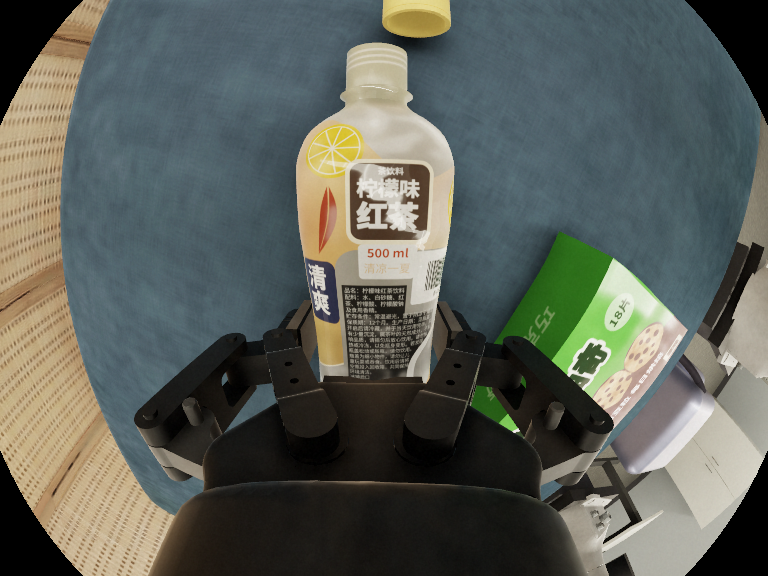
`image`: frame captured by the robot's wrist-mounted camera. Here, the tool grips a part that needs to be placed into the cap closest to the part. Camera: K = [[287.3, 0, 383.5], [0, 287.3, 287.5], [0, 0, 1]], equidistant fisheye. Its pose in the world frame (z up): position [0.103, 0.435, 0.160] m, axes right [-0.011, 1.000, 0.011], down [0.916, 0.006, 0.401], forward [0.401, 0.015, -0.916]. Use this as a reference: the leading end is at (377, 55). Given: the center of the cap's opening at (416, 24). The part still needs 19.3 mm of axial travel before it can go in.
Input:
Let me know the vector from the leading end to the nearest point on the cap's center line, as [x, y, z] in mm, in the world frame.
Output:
[0.0, 17.4, -2.6]

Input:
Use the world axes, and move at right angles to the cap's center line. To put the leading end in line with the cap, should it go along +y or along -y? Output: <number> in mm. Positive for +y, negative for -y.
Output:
17.4

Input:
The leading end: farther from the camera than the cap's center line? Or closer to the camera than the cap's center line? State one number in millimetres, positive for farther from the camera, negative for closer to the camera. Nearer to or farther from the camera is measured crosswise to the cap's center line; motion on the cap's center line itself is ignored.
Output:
-3.4

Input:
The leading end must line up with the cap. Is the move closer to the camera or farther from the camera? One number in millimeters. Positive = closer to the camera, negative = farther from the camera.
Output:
-3.4

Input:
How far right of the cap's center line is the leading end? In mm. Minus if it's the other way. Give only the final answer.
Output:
-17.3

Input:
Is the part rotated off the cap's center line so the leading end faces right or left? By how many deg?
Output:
0°

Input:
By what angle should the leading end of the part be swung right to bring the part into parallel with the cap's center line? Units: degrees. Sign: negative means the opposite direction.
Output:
0

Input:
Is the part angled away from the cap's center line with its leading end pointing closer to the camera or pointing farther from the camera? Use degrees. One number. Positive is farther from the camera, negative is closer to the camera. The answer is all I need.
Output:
4

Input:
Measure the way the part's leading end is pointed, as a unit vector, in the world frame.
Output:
[-1.00, 0.00, -0.07]
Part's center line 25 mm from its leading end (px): (376, 106)
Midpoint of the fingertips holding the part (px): (375, 319)
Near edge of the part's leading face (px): (375, 42)
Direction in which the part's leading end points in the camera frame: [0.01, -0.94, -0.34]
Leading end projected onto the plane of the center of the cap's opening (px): (377, 20)
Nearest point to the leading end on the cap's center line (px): (416, 59)
